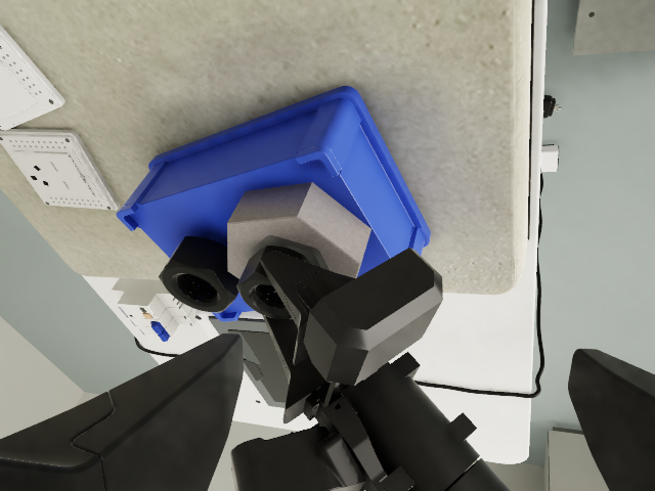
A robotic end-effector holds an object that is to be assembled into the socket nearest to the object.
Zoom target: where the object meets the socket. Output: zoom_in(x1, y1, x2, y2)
zoom_in(200, 190, 360, 350)
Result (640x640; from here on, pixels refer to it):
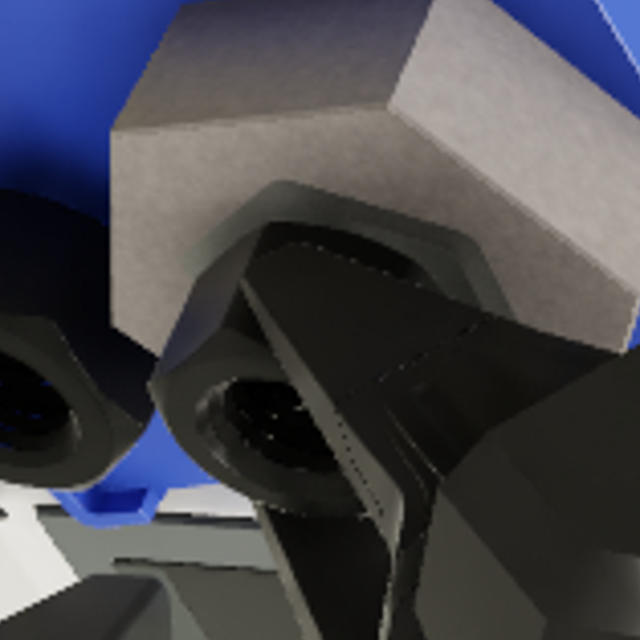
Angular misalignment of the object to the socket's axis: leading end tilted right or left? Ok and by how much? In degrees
1.1 deg left
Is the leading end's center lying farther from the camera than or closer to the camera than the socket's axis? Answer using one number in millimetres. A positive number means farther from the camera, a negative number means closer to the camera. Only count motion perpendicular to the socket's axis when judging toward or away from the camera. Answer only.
-0.1
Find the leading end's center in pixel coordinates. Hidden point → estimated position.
[338, 309]
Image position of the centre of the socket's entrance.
[359, 314]
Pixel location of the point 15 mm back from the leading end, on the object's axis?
[310, 381]
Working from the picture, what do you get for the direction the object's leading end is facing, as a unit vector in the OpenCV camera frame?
[0.24, -0.72, 0.65]
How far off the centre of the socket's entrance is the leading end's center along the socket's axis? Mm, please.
0.8 mm
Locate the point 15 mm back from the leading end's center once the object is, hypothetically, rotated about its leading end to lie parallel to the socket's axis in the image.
[308, 380]
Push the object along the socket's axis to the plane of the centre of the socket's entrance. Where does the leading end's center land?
[340, 305]
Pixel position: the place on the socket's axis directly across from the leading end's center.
[357, 317]
